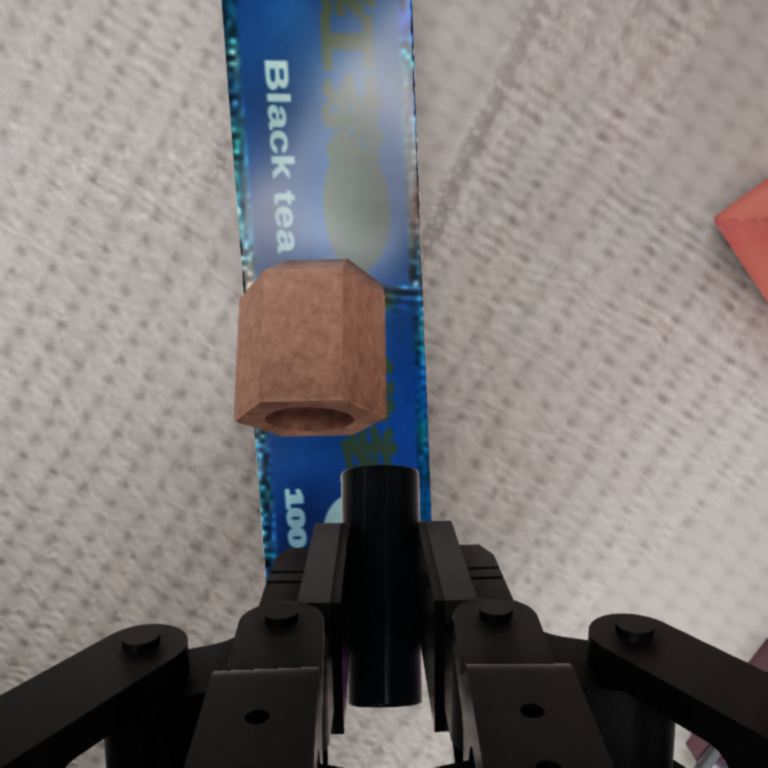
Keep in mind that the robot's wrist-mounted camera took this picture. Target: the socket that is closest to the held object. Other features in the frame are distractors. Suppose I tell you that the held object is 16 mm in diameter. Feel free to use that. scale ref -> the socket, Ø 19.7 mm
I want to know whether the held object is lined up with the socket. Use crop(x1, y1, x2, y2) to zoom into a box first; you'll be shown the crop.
crop(180, 240, 650, 710)
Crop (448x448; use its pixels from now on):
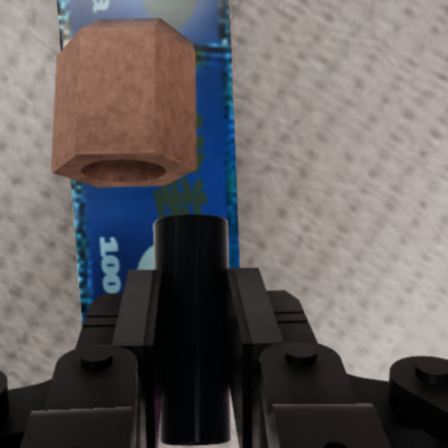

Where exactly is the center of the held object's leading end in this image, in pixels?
(190, 221)

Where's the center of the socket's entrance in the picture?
(123, 171)

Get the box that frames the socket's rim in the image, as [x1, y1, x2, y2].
[81, 159, 166, 182]

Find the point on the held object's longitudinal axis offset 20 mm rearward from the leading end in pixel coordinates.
(192, 317)

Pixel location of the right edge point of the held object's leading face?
(227, 220)

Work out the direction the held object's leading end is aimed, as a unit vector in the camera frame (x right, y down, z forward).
[-0.02, -0.95, 0.30]

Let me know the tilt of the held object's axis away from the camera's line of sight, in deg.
79

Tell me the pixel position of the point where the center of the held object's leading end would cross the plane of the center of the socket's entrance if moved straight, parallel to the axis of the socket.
(189, 157)

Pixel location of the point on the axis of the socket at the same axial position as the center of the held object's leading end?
(122, 231)

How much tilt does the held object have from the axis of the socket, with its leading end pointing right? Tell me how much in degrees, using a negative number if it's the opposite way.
-1

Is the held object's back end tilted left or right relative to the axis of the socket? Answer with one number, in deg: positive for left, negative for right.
-1

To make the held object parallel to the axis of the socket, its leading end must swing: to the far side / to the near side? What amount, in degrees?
1° to the far side

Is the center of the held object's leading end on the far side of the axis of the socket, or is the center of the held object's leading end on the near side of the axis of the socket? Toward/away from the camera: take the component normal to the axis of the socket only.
Near side

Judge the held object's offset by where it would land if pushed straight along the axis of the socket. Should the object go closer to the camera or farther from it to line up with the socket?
Farther
